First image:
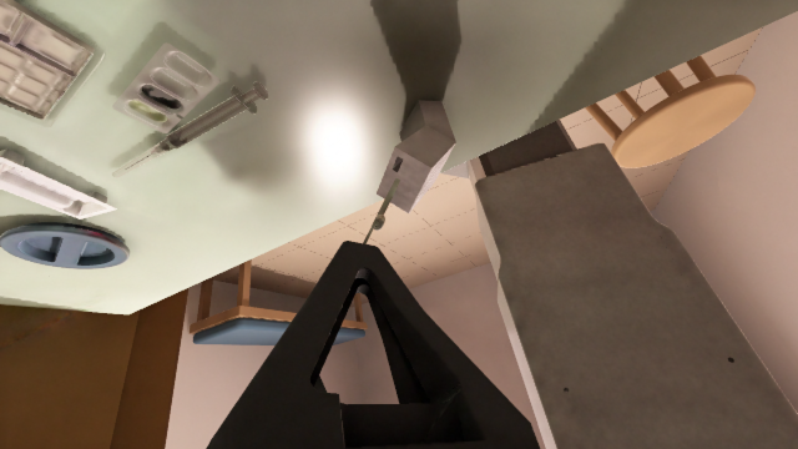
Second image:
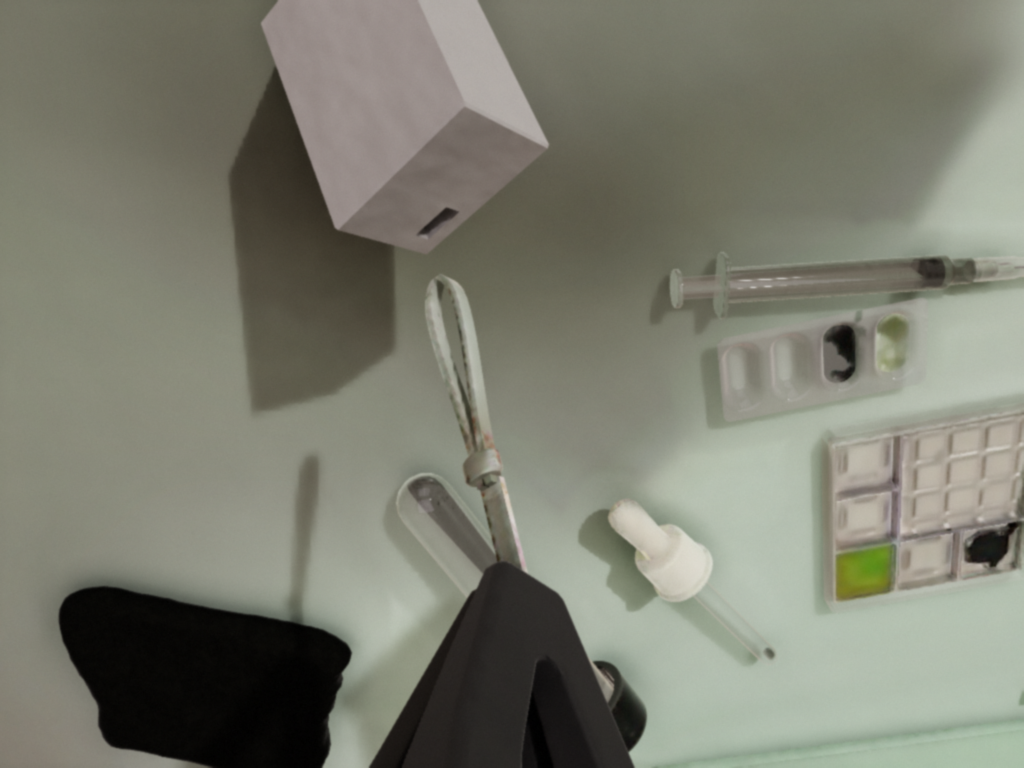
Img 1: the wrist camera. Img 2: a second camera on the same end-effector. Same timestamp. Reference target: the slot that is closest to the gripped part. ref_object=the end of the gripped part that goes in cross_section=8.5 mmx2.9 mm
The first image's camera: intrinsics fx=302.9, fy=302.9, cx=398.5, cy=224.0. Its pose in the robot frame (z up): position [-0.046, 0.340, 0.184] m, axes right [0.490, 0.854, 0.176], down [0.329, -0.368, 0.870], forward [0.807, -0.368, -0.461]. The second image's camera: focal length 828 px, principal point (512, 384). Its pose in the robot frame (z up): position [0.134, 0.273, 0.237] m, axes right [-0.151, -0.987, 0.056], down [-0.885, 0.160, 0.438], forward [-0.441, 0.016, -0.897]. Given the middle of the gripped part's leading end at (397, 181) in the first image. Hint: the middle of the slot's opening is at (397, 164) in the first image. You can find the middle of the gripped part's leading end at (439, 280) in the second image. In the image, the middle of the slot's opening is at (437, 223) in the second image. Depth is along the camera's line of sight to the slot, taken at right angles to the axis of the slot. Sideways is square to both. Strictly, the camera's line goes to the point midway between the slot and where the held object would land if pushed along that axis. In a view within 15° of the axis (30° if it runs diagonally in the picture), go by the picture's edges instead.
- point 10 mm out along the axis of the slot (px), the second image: (453, 263)
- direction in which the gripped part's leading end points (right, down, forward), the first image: [0.22, -0.57, 0.79]
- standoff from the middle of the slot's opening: 16.1 mm
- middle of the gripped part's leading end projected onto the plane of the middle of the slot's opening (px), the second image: (412, 213)

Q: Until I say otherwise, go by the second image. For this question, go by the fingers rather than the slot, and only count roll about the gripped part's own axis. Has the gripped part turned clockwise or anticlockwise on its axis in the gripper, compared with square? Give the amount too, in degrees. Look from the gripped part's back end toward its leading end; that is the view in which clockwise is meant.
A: anticlockwise, 1 degree
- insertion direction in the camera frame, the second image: [-0.36, -0.87, 0.35]

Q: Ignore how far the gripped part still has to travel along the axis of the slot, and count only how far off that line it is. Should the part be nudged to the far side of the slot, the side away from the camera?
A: Yes

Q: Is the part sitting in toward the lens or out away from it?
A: in
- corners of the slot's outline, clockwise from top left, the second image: (415, 235), (446, 207), (459, 211), (428, 239)
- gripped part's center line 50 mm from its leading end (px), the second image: (498, 519)
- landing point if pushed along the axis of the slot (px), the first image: (408, 171)
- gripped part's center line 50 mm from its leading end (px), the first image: (371, 233)
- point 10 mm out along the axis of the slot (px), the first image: (390, 170)

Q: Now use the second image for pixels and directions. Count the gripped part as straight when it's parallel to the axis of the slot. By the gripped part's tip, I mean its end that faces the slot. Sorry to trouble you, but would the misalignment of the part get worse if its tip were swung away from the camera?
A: Yes

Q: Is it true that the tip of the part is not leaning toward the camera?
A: Yes
